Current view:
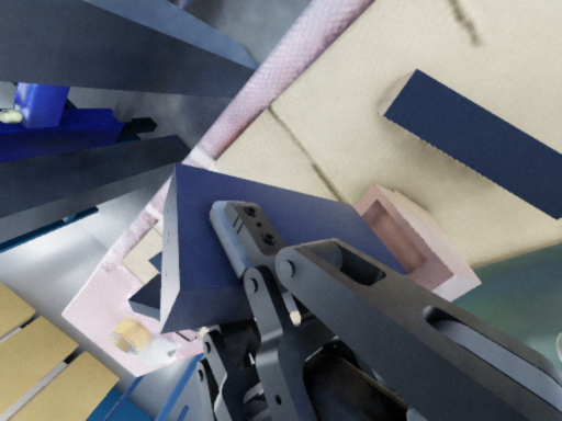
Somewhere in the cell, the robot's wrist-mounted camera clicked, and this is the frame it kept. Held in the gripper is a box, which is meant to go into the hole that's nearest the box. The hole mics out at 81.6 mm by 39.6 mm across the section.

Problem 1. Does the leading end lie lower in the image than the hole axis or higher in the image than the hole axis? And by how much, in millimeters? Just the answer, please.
Lower, 12.8 mm
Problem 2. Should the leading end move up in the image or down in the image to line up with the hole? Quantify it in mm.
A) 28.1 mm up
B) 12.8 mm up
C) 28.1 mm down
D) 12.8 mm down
B
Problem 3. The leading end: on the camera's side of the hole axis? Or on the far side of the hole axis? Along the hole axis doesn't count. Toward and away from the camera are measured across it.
Camera's side
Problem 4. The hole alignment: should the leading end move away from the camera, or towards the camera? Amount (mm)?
Away, 5.7 mm
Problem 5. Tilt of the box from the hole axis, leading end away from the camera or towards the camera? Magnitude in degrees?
Away, 14°
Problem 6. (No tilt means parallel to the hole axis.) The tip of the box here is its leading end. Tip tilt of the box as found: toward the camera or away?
As found, the tip is tilted 14° away from the camera.
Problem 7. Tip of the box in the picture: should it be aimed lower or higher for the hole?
lower
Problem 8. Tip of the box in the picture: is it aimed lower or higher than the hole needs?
higher
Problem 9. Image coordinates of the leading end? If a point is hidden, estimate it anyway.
(362, 247)
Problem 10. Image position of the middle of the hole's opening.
(383, 239)
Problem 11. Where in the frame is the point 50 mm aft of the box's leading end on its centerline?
(322, 244)
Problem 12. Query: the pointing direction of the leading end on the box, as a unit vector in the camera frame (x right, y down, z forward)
[0.81, 0.14, 0.57]
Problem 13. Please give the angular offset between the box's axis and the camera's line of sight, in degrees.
34°
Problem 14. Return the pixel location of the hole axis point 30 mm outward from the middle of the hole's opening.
(359, 231)
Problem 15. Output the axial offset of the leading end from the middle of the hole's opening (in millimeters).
26.6 mm
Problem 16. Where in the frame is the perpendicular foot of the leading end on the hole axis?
(362, 232)
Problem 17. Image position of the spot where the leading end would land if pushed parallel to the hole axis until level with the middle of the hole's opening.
(384, 253)
